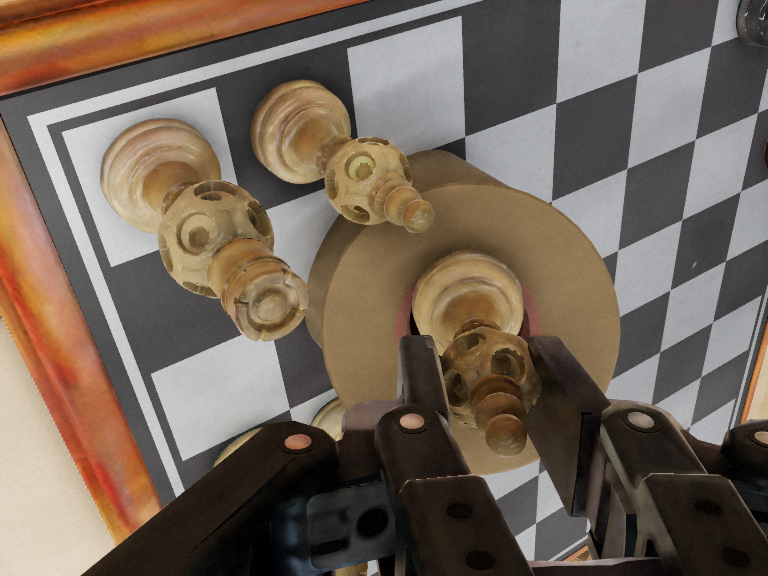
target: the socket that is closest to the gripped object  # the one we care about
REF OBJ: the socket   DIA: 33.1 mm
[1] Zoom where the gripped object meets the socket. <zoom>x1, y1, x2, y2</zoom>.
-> <zoom>310, 110, 680, 480</zoom>
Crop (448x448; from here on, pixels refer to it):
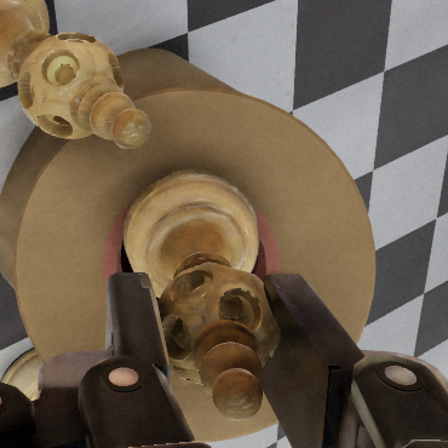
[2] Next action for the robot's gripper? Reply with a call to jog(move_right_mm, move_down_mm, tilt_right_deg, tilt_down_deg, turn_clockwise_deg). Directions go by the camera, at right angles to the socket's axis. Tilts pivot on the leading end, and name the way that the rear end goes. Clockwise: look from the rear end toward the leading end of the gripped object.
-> jog(0.5, 8.9, -5, -14, 0)
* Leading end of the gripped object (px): x=190, y=232
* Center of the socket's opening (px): x=191, y=269
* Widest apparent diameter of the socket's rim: 150 px
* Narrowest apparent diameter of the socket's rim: 147 px
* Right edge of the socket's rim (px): x=267, y=270
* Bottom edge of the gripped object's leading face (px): x=187, y=293
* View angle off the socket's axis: 10°
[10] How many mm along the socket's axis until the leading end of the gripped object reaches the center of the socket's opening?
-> Hard to tell when looking along the axis: about 0 to 11 mm. A look from the side would settle it.
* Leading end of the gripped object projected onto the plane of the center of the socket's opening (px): x=189, y=229
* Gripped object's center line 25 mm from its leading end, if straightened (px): x=193, y=249
